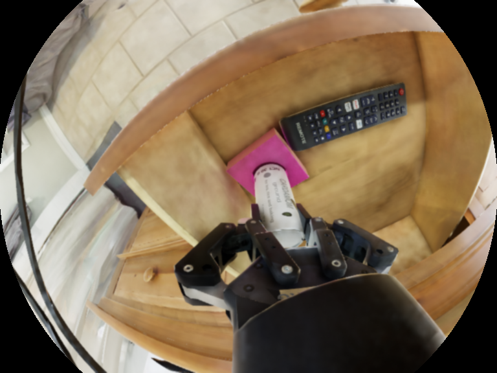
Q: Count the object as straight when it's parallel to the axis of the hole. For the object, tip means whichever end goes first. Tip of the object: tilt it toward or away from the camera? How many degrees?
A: Away, 1.8°
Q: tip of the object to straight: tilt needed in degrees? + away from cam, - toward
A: +1.8°
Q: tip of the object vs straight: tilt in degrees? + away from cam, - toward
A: -1.8°
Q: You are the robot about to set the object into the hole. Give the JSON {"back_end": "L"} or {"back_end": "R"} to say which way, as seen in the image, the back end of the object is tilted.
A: {"back_end": "R"}
